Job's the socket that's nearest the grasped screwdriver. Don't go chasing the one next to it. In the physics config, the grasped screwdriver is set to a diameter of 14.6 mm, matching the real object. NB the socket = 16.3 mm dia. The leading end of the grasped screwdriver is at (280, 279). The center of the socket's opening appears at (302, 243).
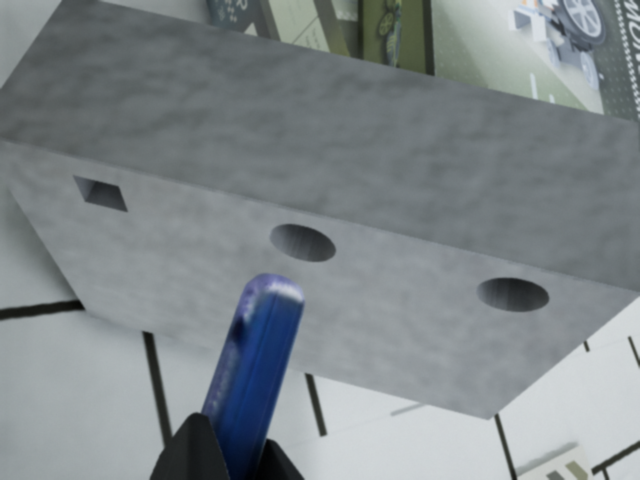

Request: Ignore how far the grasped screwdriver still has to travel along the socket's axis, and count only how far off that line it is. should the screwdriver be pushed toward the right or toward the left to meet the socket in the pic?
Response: toward the right
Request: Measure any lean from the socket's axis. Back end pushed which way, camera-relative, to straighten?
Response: Toward the camera.
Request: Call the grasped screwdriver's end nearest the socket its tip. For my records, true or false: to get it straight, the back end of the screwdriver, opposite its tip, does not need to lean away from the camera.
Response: True
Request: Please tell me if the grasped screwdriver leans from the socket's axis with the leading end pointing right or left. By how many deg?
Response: right, 0.6 degrees
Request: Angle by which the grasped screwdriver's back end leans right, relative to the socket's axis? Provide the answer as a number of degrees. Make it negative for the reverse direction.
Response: -0.6
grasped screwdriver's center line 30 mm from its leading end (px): (238, 409)
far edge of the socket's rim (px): (297, 259)
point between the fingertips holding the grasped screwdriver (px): (219, 446)
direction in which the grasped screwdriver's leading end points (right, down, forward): [0.26, -0.87, 0.42]
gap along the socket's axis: 10.5 mm
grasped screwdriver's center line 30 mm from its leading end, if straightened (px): (240, 407)
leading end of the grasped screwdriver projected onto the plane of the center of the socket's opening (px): (292, 240)
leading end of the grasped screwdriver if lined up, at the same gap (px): (290, 282)
